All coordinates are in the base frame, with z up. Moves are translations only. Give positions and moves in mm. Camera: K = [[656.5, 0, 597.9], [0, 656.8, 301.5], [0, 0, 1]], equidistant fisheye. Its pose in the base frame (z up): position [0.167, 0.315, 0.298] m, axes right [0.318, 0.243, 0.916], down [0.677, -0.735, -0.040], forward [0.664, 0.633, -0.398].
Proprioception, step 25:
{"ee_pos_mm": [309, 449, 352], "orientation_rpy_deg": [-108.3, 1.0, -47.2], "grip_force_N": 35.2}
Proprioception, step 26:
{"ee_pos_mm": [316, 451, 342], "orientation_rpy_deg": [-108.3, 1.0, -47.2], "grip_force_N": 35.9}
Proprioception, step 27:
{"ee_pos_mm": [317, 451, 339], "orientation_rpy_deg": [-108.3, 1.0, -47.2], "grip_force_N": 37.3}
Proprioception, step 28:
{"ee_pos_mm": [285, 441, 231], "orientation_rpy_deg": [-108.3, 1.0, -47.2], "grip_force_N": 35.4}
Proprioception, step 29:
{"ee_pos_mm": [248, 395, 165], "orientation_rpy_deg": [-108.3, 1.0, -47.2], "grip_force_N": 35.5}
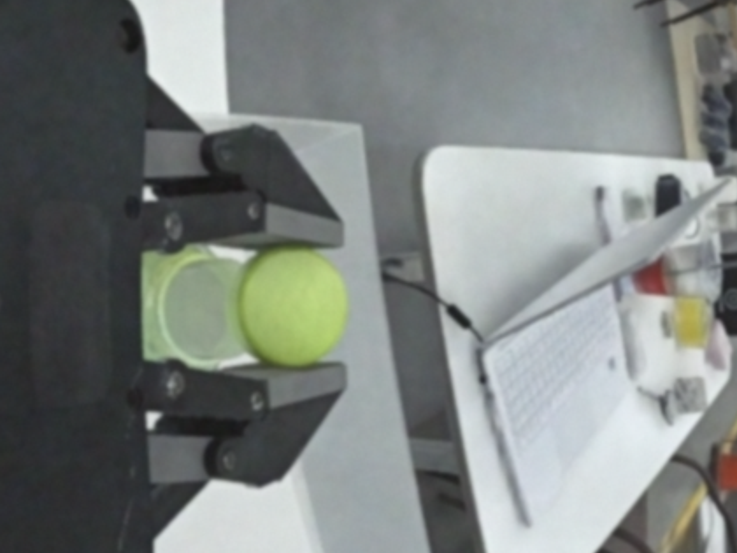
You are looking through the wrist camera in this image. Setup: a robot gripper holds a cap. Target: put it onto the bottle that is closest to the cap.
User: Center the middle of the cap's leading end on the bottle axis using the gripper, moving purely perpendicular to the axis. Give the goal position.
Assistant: [239, 387, 165]
